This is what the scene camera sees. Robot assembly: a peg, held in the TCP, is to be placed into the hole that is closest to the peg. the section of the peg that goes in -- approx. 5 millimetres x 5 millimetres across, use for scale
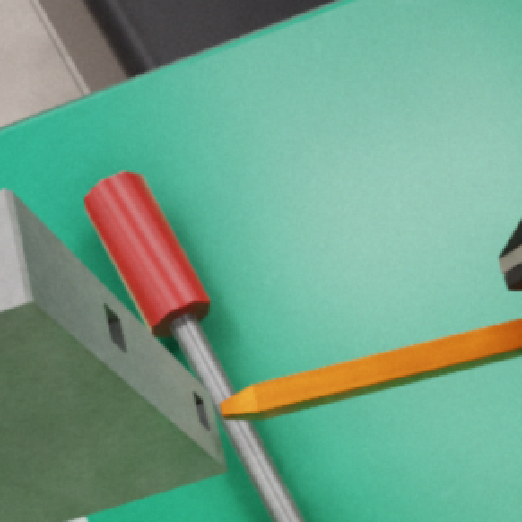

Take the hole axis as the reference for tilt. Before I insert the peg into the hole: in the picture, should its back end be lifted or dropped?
Lifted
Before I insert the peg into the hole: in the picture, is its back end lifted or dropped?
Dropped
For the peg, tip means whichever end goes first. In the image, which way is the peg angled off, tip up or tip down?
Tip up
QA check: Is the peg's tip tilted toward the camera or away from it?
The tip is tilted 8° toward the camera.
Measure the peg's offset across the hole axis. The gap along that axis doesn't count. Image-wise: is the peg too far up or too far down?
Too far down
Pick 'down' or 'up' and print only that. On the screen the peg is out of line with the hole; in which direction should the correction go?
up
